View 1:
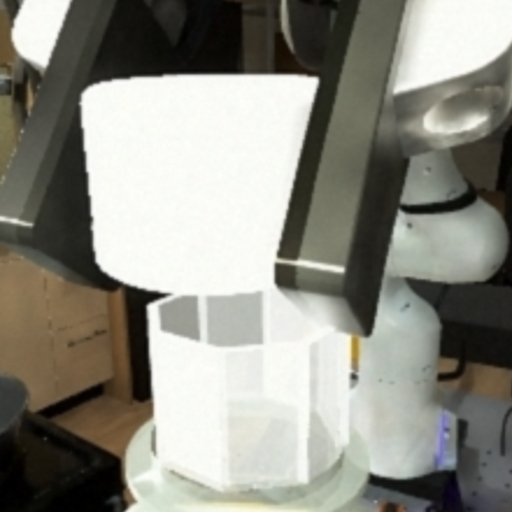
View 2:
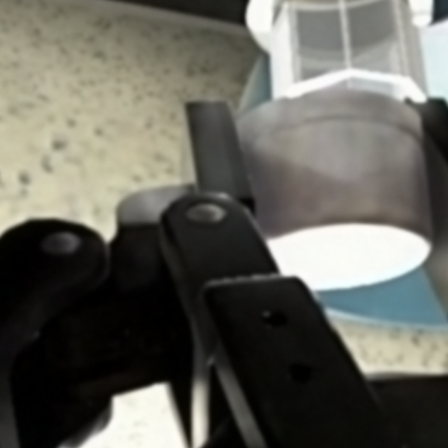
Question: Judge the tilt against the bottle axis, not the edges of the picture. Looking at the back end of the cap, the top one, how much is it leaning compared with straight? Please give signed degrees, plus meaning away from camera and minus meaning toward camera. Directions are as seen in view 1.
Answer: -7°
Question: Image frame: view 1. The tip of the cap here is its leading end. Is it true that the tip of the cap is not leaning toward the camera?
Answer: Yes
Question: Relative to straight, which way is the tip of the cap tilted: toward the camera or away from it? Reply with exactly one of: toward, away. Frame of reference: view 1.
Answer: away
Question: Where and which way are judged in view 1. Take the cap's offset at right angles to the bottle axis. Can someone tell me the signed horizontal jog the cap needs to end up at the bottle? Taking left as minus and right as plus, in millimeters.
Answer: +4 mm
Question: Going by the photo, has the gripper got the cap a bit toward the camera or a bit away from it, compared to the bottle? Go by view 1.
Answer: A bit away from the camera, 7 mm.
